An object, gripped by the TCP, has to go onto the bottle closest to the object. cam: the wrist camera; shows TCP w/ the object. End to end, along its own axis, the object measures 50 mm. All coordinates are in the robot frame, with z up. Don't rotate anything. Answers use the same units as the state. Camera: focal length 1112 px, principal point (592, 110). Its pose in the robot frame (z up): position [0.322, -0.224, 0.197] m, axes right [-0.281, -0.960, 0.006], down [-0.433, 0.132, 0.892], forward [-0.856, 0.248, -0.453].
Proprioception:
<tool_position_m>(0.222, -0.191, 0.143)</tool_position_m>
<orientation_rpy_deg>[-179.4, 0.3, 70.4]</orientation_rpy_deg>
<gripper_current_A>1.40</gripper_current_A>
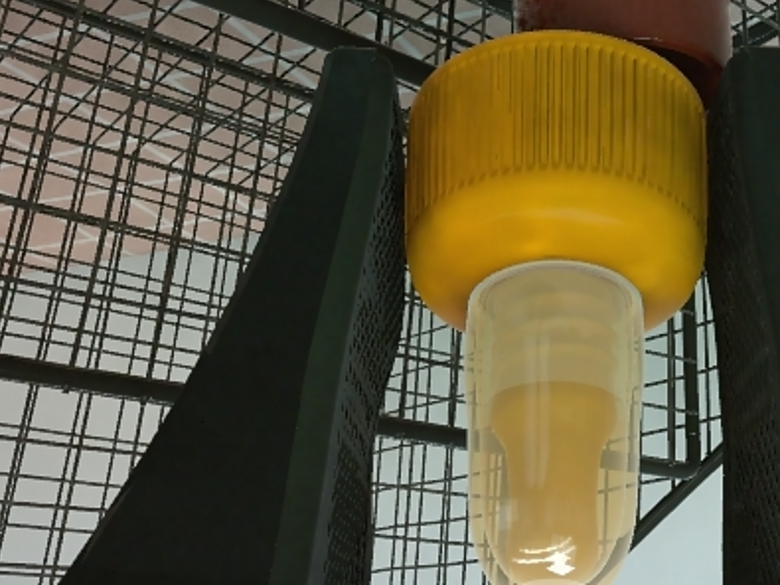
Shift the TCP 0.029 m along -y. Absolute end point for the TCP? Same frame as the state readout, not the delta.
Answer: (0.222, -0.220, 0.143)
